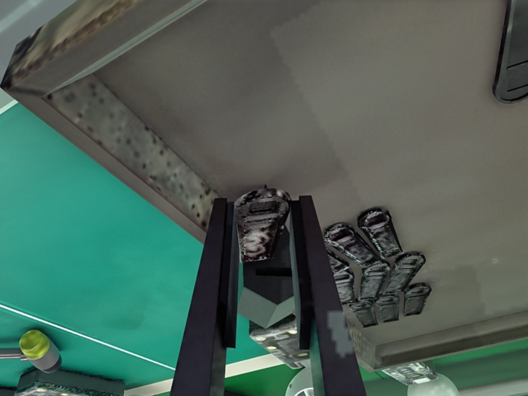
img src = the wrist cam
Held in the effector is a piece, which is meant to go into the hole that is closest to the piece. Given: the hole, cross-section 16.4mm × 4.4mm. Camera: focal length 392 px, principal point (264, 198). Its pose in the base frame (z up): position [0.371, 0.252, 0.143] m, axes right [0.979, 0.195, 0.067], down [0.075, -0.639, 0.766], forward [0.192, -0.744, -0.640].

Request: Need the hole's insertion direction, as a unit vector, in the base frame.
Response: [0.00, -1.00, 0.00]
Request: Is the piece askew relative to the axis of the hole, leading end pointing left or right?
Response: Right
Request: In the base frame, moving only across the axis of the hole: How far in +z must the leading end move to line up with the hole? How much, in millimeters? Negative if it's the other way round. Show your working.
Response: Move right ≈ 9.2 mm, along [0.93, 0.00, 0.38]
Move away from the camera ≈ -1.9 mm, along [0.38, 0.00, -0.93]
z: 9.2 × 0.38 + -1.9 × -0.93 = 5.3 mm
Final answer: 5.3
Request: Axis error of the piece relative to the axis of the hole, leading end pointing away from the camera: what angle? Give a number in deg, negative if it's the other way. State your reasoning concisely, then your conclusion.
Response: If it were straight, the piece would be seen about 33° from end-on
It's seen about 21° from end-on
Its back end leans 33 - 21 = 12° towards the camera, so its leading end points away from the camera
Final answer: 12
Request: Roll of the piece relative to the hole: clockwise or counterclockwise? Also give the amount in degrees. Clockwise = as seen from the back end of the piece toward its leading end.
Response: 8° counterclockwise
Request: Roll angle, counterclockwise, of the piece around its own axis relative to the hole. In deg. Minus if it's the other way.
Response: 8
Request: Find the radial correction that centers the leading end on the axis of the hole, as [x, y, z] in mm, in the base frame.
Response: [7.8, 0.0, 5.2]
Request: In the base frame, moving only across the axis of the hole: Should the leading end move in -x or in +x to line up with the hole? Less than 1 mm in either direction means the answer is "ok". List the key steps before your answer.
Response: Move right ≈ 9.2 mm, along [0.93, 0.00, 0.38]
Move away from the camera ≈ -1.9 mm, along [0.38, 0.00, -0.93]
x: 9.2 × 0.93 + -1.9 × 0.38 = 7.8 mm
Final answer: +x
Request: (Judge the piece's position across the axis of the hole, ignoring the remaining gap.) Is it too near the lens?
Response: No
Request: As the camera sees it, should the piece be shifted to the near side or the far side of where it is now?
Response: the near side
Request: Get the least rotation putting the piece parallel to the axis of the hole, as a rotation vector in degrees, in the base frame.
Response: [-10, 0, -8]
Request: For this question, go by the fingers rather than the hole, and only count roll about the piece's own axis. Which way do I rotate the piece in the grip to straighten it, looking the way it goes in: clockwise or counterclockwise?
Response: clockwise
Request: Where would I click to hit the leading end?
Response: (256, 257)
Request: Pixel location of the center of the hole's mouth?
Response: (274, 271)
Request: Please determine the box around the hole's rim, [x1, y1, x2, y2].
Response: [255, 266, 292, 276]
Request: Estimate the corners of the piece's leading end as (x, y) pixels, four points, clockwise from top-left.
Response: (239, 257), (272, 252), (273, 258), (240, 263)
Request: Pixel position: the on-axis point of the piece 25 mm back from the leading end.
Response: (259, 233)
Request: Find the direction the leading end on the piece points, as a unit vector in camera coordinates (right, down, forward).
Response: [-0.06, 0.50, 0.87]
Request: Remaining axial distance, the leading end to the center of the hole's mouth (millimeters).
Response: 2.1 mm
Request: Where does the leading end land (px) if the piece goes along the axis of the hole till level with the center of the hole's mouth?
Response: (255, 260)
